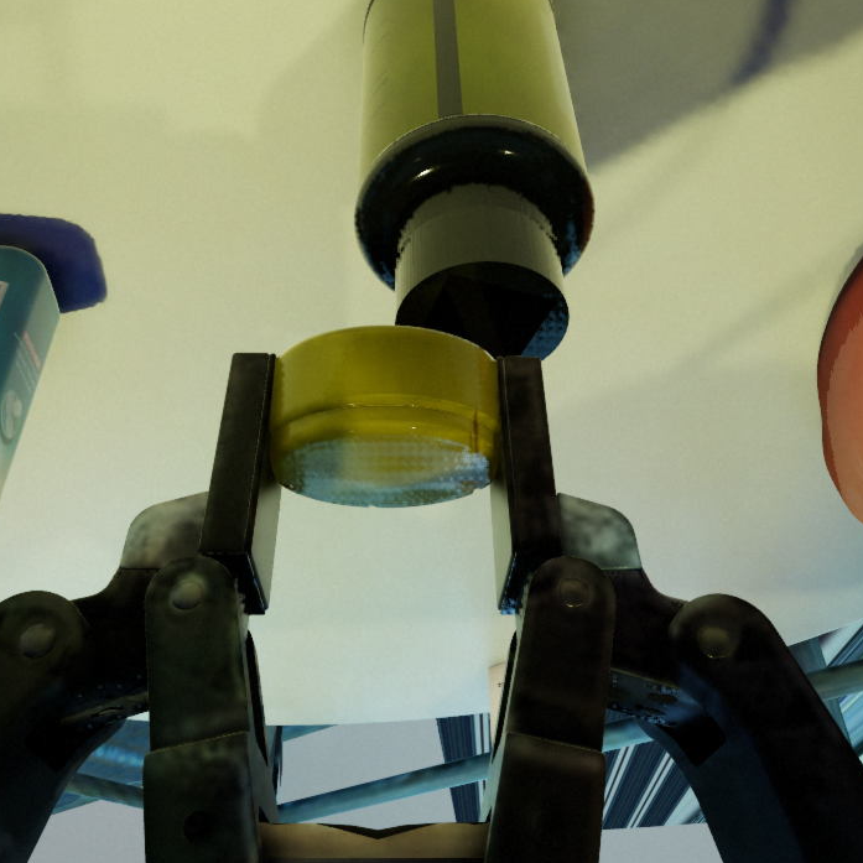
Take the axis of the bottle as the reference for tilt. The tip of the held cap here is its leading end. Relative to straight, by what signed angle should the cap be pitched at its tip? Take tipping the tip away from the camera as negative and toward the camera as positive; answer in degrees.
-13°
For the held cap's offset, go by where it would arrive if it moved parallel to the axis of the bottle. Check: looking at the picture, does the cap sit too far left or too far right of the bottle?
Too far left
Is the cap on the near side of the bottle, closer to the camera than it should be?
Yes
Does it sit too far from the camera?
No.
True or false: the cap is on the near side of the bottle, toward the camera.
True
